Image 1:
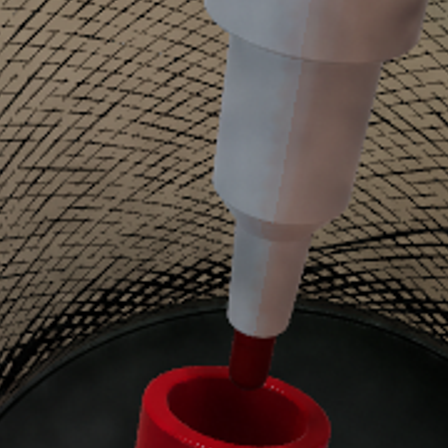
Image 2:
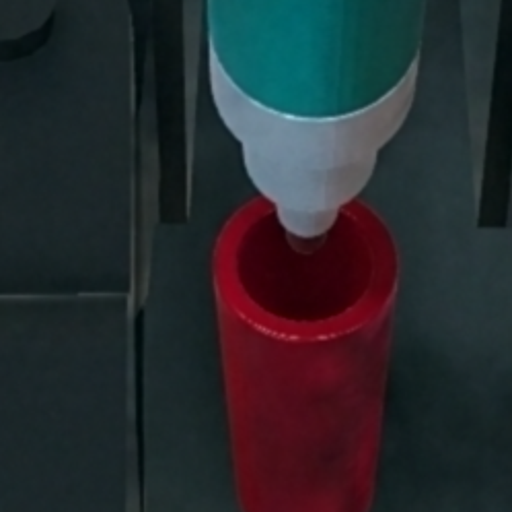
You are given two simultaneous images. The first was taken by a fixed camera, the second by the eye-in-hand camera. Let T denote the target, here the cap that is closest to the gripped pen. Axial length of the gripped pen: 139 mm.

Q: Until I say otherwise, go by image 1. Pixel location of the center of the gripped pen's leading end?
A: (246, 385)
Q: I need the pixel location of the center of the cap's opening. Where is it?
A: (238, 408)
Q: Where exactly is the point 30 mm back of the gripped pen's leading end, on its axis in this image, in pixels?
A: (302, 71)
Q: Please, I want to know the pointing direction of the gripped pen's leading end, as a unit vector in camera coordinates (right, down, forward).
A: [-0.15, 0.80, 0.59]
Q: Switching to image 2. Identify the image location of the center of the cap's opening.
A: (305, 260)
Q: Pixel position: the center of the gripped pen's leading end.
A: (305, 239)
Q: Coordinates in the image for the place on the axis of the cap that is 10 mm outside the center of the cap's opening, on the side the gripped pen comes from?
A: (306, 197)
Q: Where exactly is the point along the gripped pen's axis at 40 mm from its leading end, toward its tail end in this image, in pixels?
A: (314, 44)
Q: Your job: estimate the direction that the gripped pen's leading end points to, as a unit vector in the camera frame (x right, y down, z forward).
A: [0.00, 0.44, 0.90]
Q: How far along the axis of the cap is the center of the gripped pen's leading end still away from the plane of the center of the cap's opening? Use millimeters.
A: 1.9 mm
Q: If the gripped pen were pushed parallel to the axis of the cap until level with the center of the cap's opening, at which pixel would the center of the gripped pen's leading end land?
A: (305, 251)
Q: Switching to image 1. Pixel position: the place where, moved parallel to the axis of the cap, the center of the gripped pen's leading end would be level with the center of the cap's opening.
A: (242, 404)
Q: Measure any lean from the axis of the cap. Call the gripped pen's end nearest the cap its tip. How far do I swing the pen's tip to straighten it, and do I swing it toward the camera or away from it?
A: 12°, toward the camera
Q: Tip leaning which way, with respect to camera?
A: Away from the camera.
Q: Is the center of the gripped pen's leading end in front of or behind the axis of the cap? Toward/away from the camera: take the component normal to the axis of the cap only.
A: behind
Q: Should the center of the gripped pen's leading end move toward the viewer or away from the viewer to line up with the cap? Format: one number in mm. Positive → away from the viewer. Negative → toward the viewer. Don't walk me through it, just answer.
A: -1.0
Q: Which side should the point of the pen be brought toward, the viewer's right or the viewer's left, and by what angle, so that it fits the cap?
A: The viewer's left, 2°
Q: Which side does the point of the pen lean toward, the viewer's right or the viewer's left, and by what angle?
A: The viewer's right, 2°
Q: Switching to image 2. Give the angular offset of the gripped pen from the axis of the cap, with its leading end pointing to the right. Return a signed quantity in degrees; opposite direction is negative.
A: -1
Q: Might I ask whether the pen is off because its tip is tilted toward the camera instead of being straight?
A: No
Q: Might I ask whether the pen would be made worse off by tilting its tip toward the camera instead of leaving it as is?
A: No
